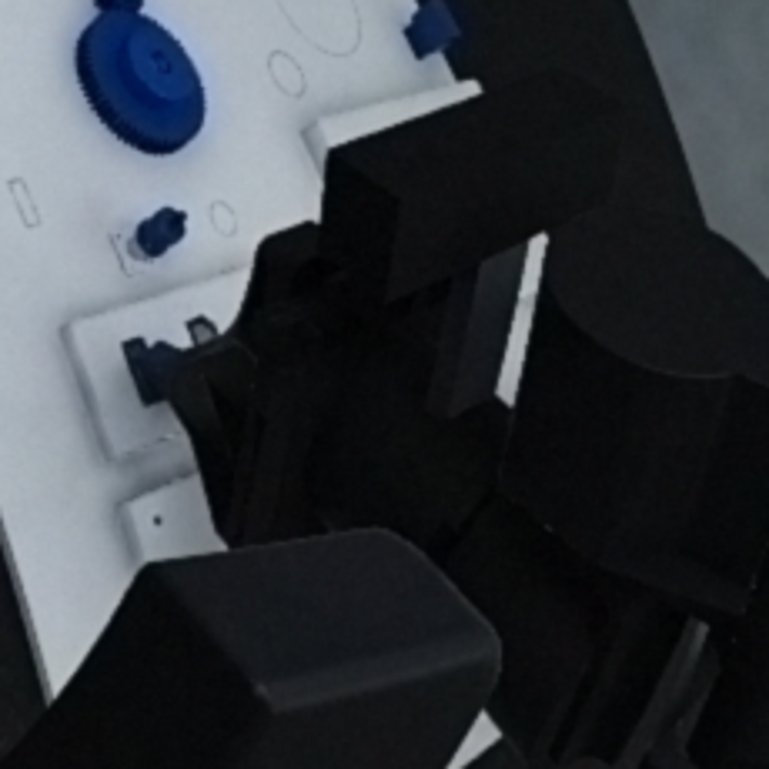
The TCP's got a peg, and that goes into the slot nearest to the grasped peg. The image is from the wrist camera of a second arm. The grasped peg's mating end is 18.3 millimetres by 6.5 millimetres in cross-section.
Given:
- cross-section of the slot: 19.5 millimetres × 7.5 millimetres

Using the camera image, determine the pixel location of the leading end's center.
(150, 373)

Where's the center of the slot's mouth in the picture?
(143, 371)

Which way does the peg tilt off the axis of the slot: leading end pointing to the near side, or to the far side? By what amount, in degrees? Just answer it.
14.5 degrees to the far side

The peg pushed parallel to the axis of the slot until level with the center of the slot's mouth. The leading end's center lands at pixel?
(145, 376)

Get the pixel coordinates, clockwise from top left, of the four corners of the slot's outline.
(126, 347), (140, 343), (159, 394), (145, 399)

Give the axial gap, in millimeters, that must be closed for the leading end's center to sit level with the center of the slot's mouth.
3.3 mm

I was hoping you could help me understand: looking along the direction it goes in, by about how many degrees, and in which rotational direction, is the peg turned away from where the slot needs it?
22.5° counterclockwise

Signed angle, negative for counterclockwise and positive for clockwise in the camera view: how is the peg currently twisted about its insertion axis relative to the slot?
-22.5°

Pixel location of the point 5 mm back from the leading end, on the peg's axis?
(157, 373)

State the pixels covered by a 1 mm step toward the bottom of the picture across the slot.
2.8
